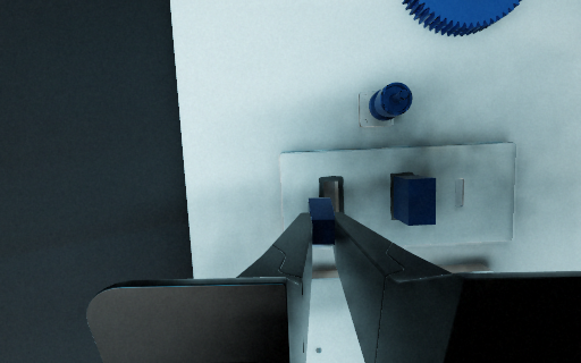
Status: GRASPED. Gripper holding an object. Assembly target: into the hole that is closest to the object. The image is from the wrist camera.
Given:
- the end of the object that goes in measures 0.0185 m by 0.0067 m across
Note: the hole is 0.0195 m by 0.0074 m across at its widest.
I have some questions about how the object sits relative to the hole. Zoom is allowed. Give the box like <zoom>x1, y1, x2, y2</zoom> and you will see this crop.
<zoom>240, 160, 360, 280</zoom>
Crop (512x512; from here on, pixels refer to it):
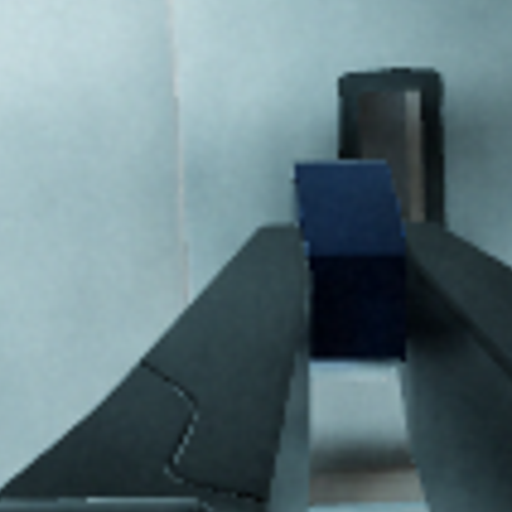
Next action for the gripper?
Shift the object 8 mm right and 7 mm up in the image. Then slide it straight in.
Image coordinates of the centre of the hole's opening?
(392, 173)
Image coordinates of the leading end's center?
(331, 241)
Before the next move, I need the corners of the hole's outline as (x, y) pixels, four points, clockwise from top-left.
(358, 92), (421, 89), (426, 252), (363, 255)
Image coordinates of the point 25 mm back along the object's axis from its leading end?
(357, 305)
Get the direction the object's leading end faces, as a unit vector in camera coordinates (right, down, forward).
[0.01, -0.10, 1.00]
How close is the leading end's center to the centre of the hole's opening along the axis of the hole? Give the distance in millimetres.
Can't tell exactly from nearly end-on: about 0 to 9 mm. A side view would help.
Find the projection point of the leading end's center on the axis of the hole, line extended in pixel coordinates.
(402, 183)
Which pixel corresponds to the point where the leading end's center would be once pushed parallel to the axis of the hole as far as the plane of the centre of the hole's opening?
(325, 228)
